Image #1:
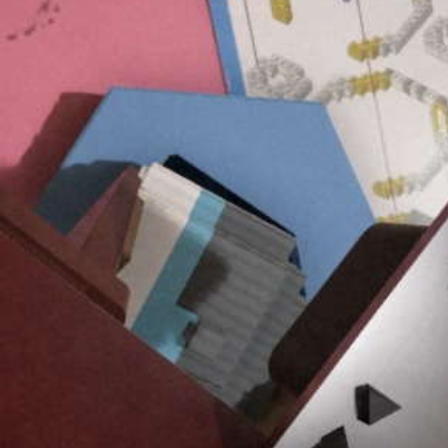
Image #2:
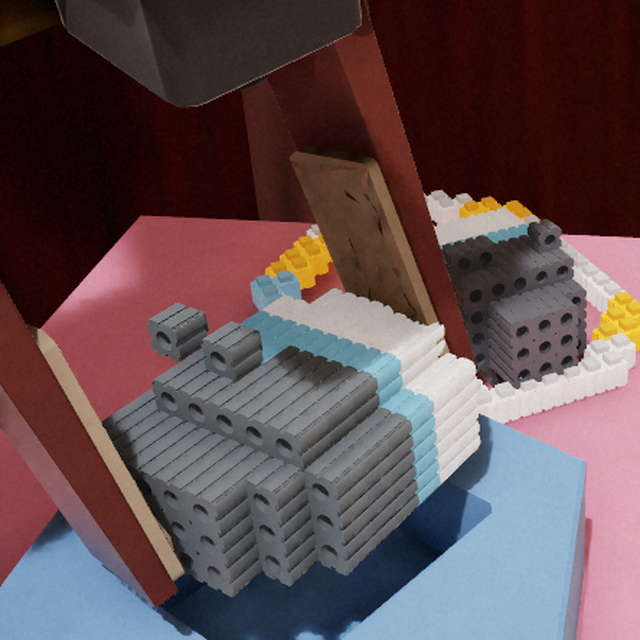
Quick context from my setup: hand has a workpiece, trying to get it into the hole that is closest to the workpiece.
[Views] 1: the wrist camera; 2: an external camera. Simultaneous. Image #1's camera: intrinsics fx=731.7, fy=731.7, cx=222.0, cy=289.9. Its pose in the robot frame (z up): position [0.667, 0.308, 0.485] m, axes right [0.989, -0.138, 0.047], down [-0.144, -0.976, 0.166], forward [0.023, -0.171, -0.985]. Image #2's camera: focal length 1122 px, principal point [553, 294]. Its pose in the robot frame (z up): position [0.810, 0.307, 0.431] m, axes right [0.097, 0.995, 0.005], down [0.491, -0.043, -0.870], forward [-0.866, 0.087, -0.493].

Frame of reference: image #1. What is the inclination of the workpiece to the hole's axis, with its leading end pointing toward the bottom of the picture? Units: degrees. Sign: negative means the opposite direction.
-1
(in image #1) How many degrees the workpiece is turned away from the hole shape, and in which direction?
6° counterclockwise
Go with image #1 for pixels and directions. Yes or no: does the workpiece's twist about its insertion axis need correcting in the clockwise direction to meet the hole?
Yes
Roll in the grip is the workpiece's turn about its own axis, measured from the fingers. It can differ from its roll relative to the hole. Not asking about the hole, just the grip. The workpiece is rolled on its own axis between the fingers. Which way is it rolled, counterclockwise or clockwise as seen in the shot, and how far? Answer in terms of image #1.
Counterclockwise, 13°
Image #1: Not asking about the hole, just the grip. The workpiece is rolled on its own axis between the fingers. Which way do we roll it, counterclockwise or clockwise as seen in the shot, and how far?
Clockwise, 13°
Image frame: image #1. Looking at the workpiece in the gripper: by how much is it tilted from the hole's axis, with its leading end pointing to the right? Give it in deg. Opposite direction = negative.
-1
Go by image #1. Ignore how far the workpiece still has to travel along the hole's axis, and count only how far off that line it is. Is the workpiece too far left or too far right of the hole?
left
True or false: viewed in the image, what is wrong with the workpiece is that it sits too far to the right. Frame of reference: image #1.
False
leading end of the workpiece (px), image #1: [199, 283]
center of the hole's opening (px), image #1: [205, 276]
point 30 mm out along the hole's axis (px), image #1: [209, 297]
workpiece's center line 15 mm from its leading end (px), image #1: [201, 296]
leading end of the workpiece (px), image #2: [300, 485]
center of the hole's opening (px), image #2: [306, 535]
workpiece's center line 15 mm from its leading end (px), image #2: [287, 409]
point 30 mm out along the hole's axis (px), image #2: [285, 381]
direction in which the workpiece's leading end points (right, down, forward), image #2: [0.02, 0.86, 0.50]
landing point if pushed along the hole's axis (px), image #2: [306, 527]
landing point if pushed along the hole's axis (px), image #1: [198, 278]
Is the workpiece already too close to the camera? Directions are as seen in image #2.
No
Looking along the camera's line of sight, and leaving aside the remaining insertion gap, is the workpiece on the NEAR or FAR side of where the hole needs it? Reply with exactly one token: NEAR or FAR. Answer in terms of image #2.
FAR
